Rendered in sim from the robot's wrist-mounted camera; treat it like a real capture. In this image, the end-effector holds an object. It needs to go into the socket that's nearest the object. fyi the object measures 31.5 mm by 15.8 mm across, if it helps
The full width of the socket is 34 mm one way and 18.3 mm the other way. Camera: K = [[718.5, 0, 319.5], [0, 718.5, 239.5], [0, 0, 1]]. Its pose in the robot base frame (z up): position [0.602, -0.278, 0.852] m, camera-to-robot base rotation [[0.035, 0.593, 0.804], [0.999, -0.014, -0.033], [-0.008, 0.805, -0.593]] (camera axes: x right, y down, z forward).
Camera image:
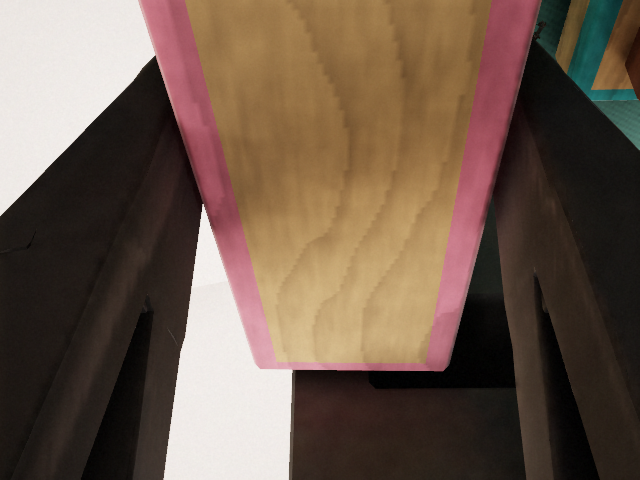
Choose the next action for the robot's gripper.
Swing the object's rear end 4° away from the camera, pivoting on its leading end. Move the object 19.4 mm right and 3.9 mm away from the camera. Then slide it straight in.

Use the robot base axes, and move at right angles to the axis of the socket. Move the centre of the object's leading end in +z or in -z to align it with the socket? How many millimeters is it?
-z, 0.4 mm

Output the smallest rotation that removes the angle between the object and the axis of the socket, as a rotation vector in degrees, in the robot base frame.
[0, -4, -1]

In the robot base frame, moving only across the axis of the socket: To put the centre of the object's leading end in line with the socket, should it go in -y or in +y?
+y

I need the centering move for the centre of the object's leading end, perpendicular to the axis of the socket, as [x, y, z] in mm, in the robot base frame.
[0.0, 19.8, -0.4]

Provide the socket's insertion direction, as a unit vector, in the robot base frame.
[1.00, 0.00, 0.00]
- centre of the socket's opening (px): [465, 338]
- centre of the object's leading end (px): [351, 328]
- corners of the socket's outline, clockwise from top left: [365, 294], [555, 292], [576, 387], [368, 388]
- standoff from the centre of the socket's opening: 4.7 mm
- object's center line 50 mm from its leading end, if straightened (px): [351, 108]
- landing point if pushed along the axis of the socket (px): [351, 341]
